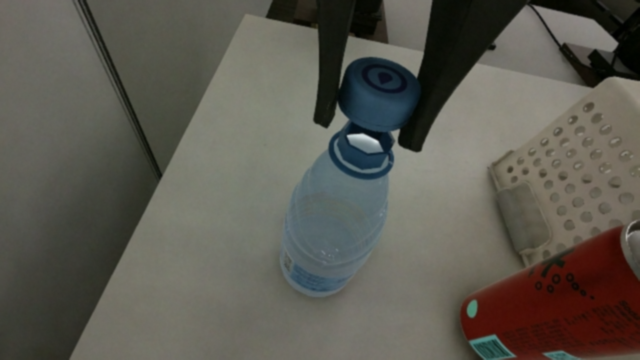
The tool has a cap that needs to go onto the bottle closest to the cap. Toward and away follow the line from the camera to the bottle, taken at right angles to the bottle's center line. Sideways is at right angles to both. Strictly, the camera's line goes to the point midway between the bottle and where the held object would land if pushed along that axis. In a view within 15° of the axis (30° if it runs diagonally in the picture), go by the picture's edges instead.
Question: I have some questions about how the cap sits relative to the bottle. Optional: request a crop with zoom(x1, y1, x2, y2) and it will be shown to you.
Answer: zoom(300, 40, 440, 180)
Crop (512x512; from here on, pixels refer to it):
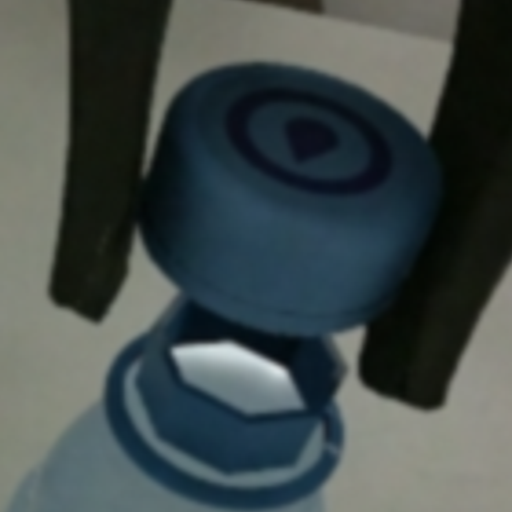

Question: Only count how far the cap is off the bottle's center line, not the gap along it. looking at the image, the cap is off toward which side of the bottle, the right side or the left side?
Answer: the left side

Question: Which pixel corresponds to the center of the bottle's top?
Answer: (251, 348)

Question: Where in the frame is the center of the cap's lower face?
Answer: (269, 239)

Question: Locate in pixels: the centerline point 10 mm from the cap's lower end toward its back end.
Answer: (298, 166)

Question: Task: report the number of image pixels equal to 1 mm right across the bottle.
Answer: 8.0

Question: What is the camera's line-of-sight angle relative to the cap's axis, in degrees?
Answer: 54.2°

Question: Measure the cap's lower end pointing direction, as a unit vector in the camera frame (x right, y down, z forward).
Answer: [-0.17, 0.58, 0.79]

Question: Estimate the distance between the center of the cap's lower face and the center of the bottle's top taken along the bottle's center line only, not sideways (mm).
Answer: 15.0 mm

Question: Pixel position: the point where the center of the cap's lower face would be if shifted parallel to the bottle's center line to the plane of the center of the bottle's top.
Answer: (231, 333)

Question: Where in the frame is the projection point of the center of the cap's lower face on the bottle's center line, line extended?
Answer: (291, 254)

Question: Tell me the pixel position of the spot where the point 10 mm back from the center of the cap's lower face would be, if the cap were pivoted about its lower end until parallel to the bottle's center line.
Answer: (298, 166)
